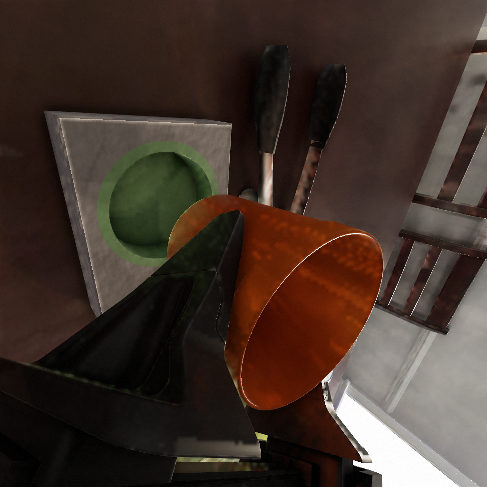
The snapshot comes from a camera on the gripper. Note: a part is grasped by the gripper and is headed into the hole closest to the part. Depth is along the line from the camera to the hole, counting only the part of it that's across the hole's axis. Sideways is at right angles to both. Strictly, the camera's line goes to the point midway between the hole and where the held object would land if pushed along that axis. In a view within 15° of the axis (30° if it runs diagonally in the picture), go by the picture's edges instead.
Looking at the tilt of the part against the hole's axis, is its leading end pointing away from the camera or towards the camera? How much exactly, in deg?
away, 8 degrees
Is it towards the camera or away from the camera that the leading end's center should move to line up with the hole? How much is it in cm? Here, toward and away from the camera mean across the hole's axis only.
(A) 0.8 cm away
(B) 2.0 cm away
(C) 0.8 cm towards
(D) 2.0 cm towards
D
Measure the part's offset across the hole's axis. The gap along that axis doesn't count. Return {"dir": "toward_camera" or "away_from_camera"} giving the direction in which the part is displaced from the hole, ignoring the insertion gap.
{"dir": "away_from_camera"}
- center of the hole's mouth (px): (167, 208)
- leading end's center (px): (215, 243)
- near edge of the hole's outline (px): (119, 177)
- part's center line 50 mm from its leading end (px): (266, 282)
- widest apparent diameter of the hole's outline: 111 px
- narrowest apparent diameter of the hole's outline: 98 px
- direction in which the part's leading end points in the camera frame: [-0.56, -0.37, 0.74]
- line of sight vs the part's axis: 38 degrees
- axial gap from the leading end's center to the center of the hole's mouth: 3.3 cm
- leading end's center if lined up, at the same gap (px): (196, 227)
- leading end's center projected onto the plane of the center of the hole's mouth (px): (187, 224)
